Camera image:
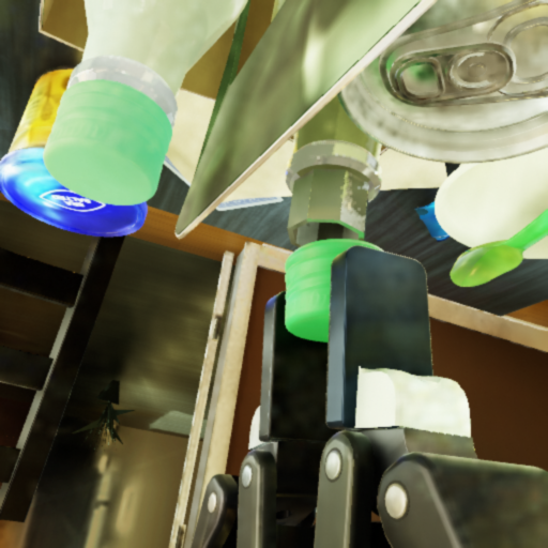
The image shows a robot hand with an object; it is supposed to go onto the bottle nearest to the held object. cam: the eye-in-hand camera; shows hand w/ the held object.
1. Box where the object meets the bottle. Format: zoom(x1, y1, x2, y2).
zoom(200, 130, 420, 350)
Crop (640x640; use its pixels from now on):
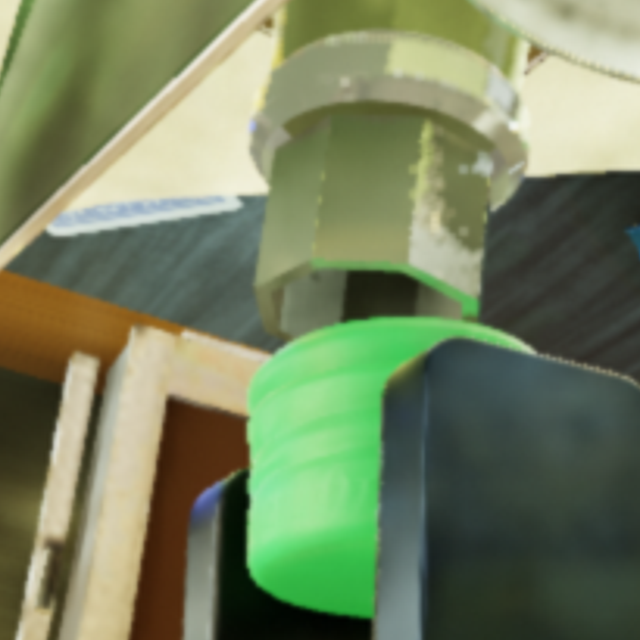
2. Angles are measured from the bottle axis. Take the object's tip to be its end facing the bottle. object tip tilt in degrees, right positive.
-6
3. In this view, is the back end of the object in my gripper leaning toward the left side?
No
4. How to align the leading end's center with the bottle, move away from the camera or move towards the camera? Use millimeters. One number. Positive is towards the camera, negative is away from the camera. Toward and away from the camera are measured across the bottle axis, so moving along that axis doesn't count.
-2.7
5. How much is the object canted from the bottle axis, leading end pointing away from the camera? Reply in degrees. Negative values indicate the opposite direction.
-3
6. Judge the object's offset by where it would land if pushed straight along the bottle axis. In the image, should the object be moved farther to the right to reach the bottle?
No
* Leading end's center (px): (401, 374)
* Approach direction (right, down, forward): [0.14, -0.91, 0.40]
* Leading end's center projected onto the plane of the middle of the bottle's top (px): (409, 306)
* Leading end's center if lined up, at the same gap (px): (359, 383)
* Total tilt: 7°
